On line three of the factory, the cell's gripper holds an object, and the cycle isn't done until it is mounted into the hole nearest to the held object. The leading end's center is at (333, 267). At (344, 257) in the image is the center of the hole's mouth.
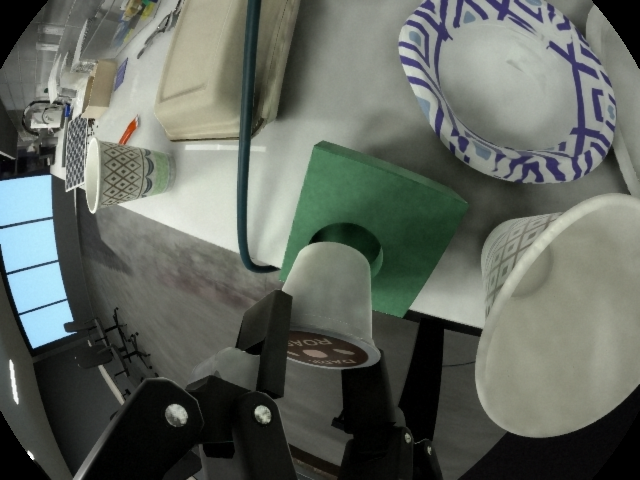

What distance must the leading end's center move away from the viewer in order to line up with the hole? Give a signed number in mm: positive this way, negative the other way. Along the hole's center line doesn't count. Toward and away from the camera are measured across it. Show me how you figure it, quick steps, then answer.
Leading end at (333, 267), hole at (344, 257)
Gap along the axis ≈ 15.5 mm
Pushed straight in, it lands at (336, 251)
Its miss has a component of 4.9 px toward the viewer
Scale that way ≈ 1.55 px/mm
Offset = 4.9 / 1.55 = 3.2 mm
So: 3.2

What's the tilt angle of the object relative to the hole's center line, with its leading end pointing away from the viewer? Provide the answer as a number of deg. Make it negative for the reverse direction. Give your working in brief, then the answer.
If it were straight, the object would be seen about 34° from end-on
It's seen about 53° from end-on
Its back end leans 53 - 34 = 19° away from the viewer, so its leading end points toward the viewer
So: -19
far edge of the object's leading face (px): (330, 287)
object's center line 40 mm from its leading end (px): (317, 342)
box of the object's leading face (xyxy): [296, 241, 370, 287]
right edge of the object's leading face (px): (369, 273)
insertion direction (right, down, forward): [0.15, -0.46, 0.88]
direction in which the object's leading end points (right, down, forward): [0.18, -0.71, 0.68]
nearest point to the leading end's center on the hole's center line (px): (342, 273)
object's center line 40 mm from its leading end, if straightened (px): (321, 326)
